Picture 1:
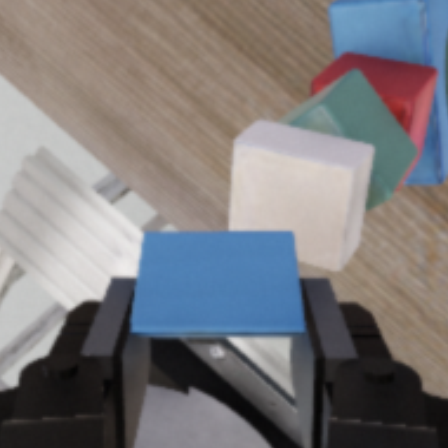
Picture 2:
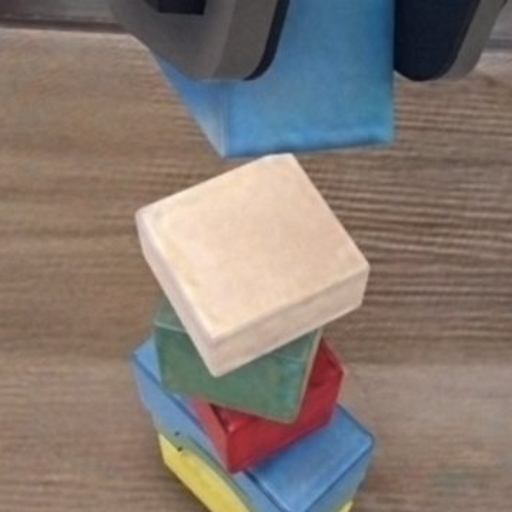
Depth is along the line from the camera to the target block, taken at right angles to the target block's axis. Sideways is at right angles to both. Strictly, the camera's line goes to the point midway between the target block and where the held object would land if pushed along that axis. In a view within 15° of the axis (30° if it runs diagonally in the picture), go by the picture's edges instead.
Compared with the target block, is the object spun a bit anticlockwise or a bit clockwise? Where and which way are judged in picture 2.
anticlockwise
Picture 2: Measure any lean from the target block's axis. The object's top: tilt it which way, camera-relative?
Toward the camera.
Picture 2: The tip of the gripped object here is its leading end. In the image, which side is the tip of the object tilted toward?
Left
